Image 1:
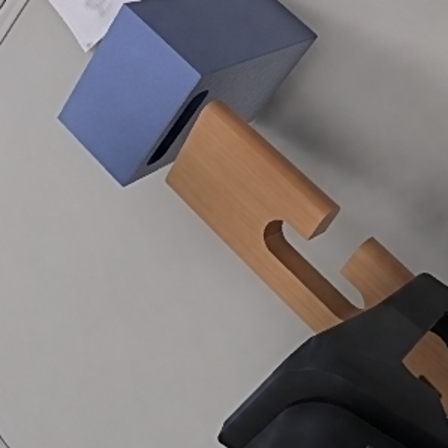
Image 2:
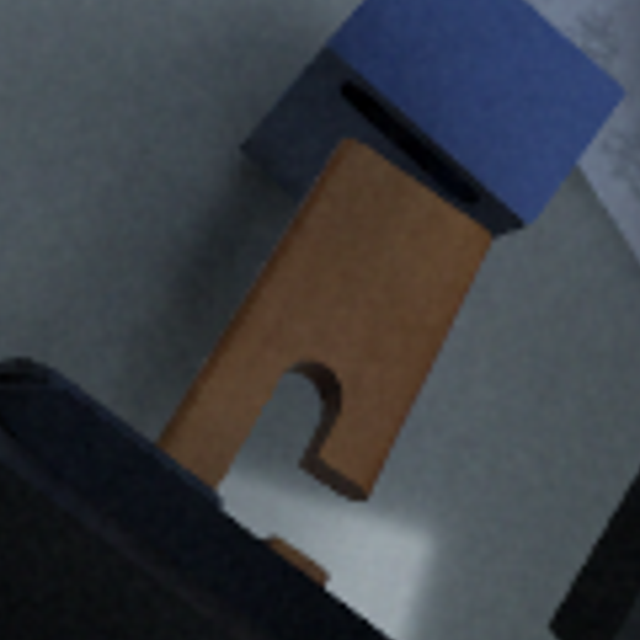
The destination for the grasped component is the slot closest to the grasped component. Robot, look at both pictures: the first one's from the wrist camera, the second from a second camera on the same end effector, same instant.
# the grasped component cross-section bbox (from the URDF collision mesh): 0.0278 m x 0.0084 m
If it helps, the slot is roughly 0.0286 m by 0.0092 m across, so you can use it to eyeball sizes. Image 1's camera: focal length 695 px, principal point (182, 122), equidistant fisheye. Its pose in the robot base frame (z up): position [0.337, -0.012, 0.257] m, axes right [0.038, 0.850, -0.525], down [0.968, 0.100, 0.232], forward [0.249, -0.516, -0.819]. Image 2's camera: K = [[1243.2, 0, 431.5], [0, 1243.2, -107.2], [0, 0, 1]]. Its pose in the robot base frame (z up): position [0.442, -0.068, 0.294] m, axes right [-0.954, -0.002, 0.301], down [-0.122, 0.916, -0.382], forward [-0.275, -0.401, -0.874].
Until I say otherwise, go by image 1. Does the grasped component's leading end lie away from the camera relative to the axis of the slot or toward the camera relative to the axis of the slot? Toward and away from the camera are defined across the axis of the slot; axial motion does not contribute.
Toward

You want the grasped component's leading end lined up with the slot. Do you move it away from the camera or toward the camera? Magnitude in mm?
8 mm away

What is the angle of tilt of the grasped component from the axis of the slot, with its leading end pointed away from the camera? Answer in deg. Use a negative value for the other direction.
+13

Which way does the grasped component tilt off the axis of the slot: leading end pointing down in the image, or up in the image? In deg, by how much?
1° down

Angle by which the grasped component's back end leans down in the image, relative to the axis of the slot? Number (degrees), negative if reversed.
-1
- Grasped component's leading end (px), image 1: (193, 142)
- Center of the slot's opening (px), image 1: (176, 128)
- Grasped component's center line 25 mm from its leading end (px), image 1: (260, 206)
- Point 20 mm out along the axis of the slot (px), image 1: (228, 179)
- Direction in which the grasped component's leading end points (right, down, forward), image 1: [-0.64, -0.61, 0.46]
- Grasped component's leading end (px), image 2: (413, 195)
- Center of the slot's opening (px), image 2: (408, 144)
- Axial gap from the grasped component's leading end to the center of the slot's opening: 8 mm
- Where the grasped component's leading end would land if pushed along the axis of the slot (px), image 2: (444, 156)
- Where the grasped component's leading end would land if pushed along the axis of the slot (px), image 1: (172, 122)
